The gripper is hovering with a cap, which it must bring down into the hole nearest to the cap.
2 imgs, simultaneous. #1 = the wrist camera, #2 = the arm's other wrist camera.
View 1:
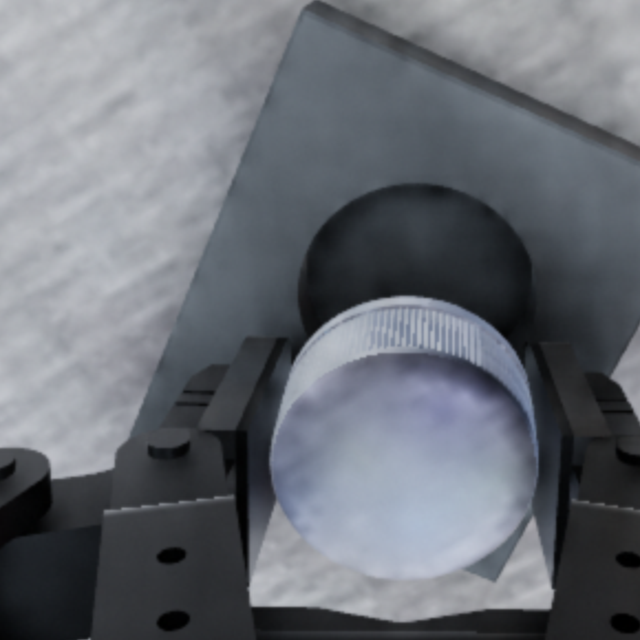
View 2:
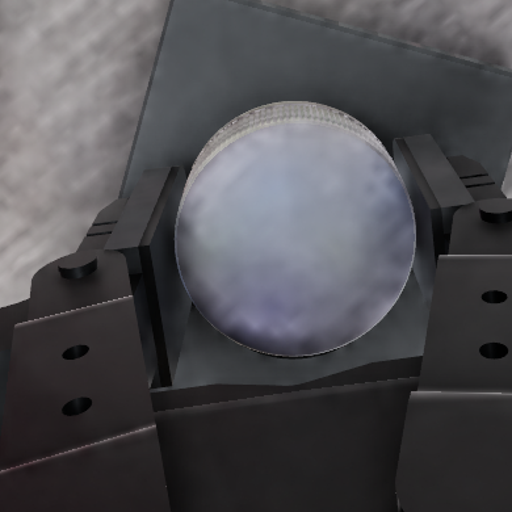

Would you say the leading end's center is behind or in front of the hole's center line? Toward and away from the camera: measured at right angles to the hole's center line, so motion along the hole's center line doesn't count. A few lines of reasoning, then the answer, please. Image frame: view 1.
View 1: leading end at [408, 408], hole at [417, 298]
View 2: leading end at [294, 209], hole at [297, 260]
Let g be the gap along the axis, d the offset away from view 1's camera, and s the offset to the right in view 1
s ≈ 0.2 mm
In view 1 it looks 17.9 mm out along the axis: 0.39 g + 0.92 d = 17.9
In view 2 it looks -8.9 mm out along the axis: 0.35 g - 0.93 d - 0.05 s = -8.9
Solving: g = 12.4 mm, d = 14.2 mm
Final answer: Behind
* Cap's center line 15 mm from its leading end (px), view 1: [404, 461]
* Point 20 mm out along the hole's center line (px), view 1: [412, 350]
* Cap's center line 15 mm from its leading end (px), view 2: [296, 235]
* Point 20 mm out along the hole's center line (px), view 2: [302, 301]
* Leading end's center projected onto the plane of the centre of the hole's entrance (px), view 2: [291, 190]
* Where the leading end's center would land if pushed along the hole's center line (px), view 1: [411, 373]
